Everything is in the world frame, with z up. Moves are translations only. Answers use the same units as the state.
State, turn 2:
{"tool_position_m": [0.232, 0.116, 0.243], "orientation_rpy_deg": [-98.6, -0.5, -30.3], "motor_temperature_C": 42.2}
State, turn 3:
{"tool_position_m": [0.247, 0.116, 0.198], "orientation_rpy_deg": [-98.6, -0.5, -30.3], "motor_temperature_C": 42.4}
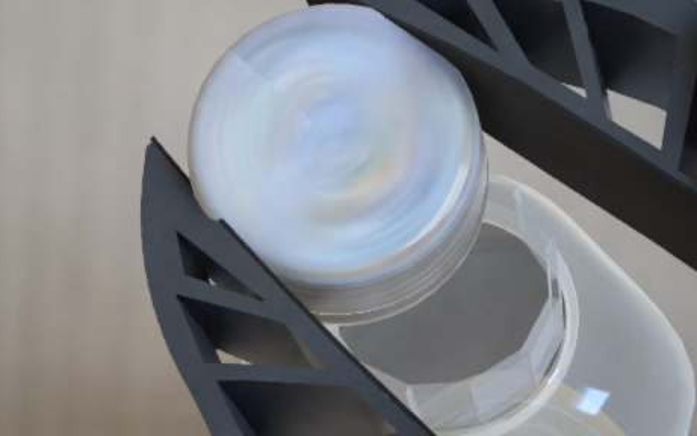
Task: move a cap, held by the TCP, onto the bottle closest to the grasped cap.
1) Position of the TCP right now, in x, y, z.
[0.247, 0.116, 0.198]
